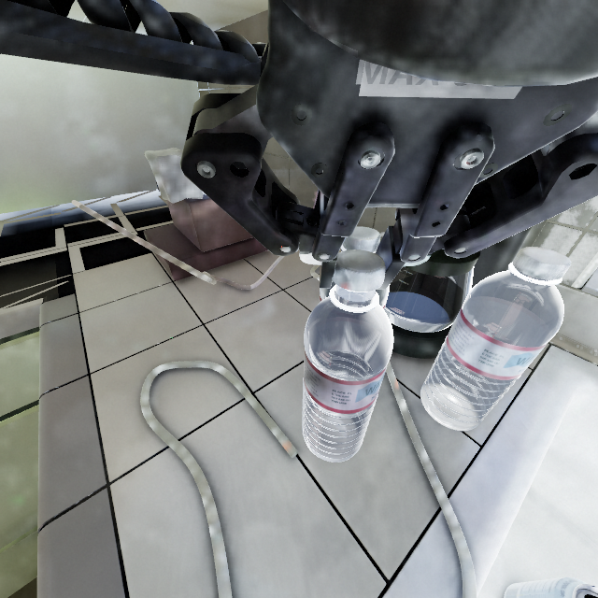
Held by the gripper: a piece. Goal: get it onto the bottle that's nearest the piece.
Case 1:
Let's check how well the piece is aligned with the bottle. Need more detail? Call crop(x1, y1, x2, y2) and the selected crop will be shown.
crop(310, 220, 410, 320)
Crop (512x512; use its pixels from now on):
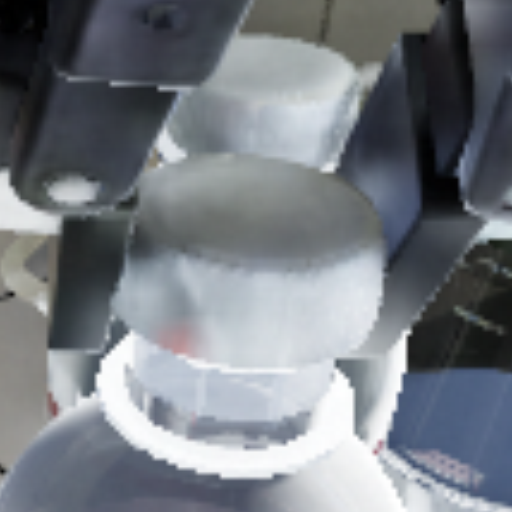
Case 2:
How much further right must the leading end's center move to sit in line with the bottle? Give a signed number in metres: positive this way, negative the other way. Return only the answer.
0.0002
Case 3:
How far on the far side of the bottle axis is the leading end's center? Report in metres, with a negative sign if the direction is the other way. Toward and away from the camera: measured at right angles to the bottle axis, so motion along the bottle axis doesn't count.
-0.0071
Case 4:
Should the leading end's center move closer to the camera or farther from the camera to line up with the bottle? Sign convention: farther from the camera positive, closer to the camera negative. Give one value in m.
0.0071
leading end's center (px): (238, 297)
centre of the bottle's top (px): (236, 316)
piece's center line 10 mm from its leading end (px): (250, 219)
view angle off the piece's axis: 59 deg
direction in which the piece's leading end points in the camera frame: [0.00, 0.81, 0.59]
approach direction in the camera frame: [0.00, 0.79, 0.61]
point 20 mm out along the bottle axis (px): (261, 166)
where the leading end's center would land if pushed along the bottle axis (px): (230, 348)
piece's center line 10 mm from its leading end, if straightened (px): (251, 219)
